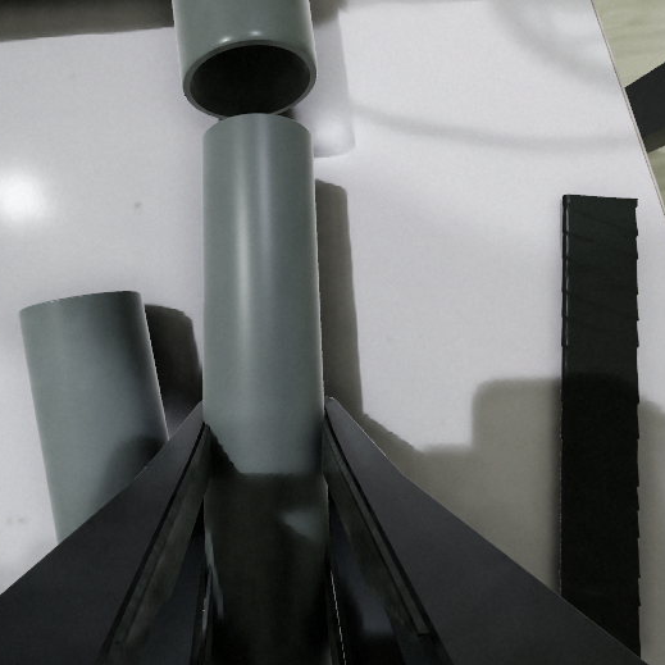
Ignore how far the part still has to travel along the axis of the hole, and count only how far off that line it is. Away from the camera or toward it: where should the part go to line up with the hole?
Toward it
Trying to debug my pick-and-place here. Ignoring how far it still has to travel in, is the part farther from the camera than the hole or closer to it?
Farther
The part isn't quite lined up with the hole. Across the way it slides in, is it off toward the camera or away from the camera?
away
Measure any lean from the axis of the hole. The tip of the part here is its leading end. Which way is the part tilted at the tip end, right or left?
Right
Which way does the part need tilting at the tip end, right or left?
Left
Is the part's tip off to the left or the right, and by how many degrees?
The right, 5.1°
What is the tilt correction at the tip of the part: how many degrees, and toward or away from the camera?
4.1° toward the camera
